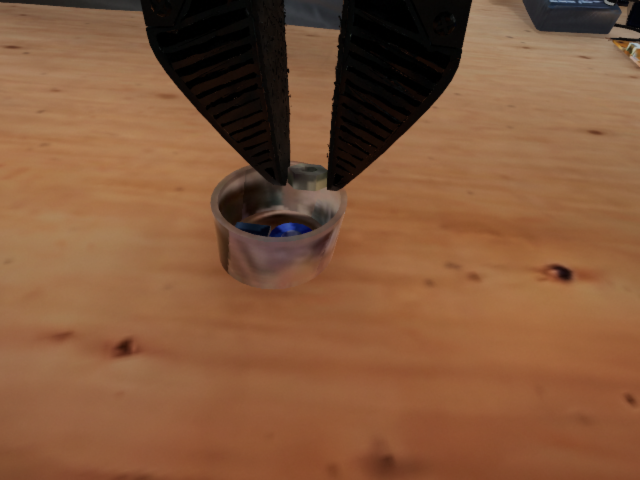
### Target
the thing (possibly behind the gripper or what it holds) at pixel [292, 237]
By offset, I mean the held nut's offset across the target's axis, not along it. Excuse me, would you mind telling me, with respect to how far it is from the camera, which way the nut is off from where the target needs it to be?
Too far from the camera
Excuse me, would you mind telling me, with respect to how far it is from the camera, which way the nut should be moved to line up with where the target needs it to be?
Nearer the camera
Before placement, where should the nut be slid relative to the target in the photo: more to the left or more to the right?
It should be slid more to the left.
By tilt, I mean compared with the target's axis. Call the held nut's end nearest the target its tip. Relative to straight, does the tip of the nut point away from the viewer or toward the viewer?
toward
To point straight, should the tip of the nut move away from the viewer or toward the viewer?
away
